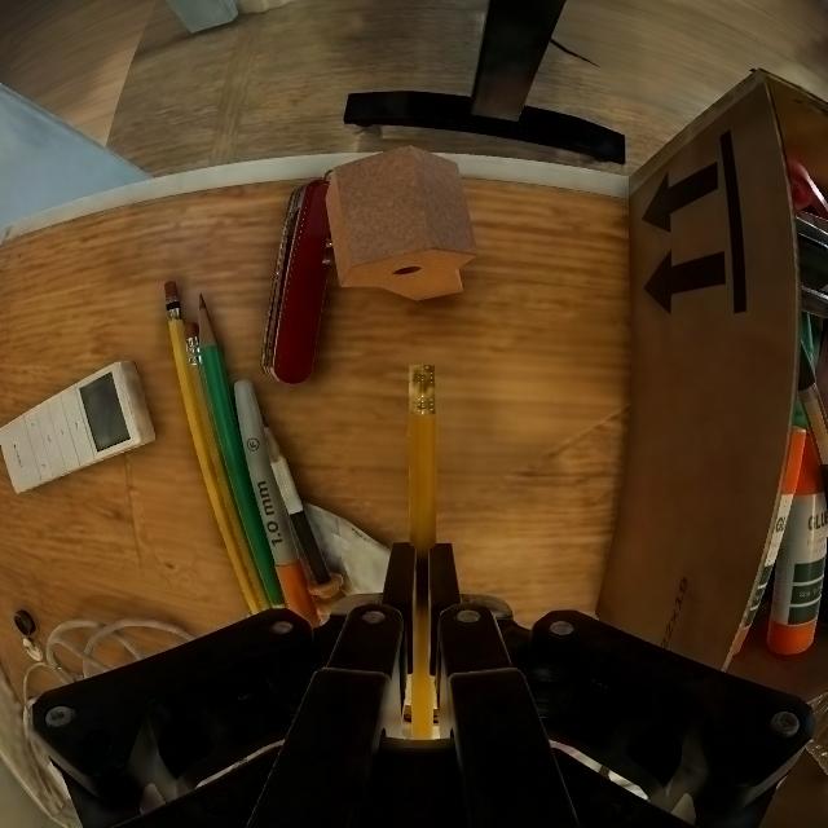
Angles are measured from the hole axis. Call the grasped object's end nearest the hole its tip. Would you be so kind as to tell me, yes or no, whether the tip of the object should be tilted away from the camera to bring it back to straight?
No

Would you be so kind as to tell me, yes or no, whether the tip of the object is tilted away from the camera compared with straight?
Yes

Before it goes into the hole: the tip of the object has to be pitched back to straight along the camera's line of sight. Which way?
Toward the lens

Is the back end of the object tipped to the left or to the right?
left

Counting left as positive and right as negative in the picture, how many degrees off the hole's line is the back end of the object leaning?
10.1°

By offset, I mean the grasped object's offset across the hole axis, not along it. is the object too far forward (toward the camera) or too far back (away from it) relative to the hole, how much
too far forward, 4 mm
